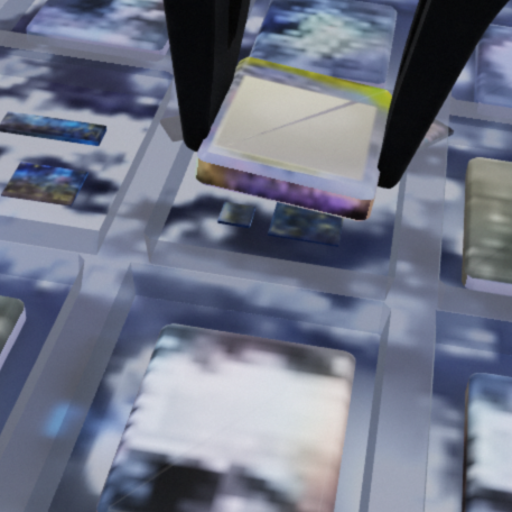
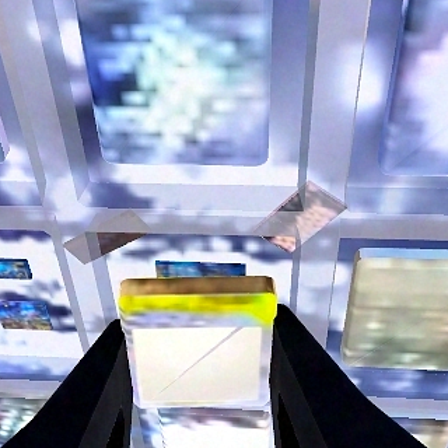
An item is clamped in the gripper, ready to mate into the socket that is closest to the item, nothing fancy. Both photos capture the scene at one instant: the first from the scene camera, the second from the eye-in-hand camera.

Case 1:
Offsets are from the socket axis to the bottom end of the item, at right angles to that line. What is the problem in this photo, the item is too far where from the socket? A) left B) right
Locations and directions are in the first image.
B
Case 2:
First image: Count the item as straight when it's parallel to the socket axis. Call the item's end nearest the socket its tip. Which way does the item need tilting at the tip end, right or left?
Right
